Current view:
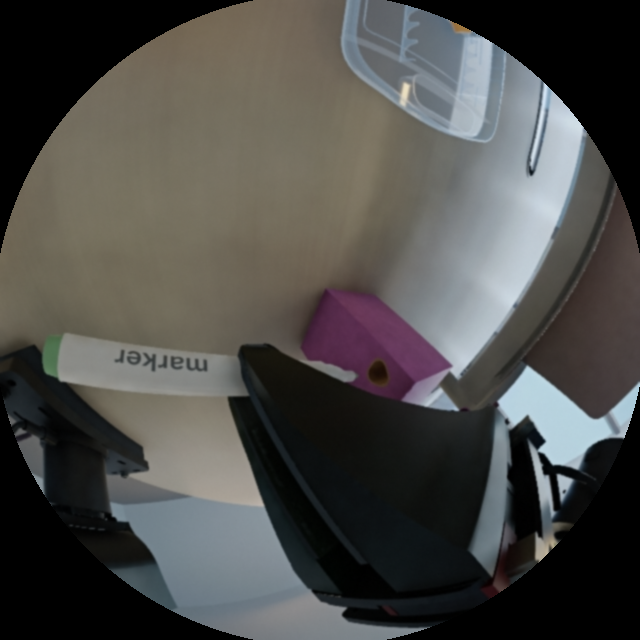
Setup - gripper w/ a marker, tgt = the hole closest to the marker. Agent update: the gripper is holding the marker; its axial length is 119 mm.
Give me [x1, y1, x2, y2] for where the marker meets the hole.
[330, 310, 430, 410]
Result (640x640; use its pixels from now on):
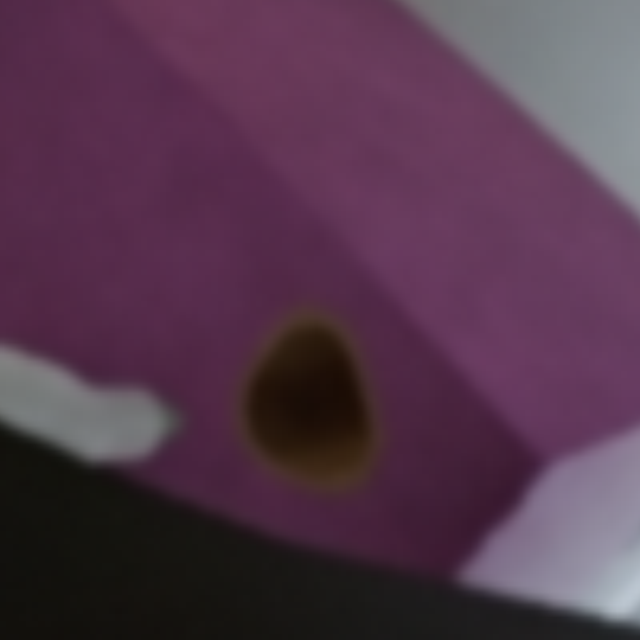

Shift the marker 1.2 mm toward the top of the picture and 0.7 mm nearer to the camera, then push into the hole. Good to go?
No. That move goes the wrong way. Tilt the marker's back end 6 degrees toward the bottom of the picture and 8 degrees further from the camera, pivoting on its leading end. Shift the marker 1.2 mm toward the bottom of the picture and 0.7 mm nearer to the camera. Then slide it straight in.

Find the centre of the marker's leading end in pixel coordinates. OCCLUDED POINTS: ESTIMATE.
[178, 420]

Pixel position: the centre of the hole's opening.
[308, 406]

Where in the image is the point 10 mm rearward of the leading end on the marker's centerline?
[91, 425]

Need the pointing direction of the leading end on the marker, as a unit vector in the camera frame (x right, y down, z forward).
[0.73, 0.15, 0.66]

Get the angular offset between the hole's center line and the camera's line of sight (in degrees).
40

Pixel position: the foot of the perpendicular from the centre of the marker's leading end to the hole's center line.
[188, 434]

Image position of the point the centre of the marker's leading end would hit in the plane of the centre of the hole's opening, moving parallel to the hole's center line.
[298, 393]

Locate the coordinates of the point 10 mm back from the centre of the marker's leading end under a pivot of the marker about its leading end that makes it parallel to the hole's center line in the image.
[79, 441]

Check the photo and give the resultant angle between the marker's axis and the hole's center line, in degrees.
10
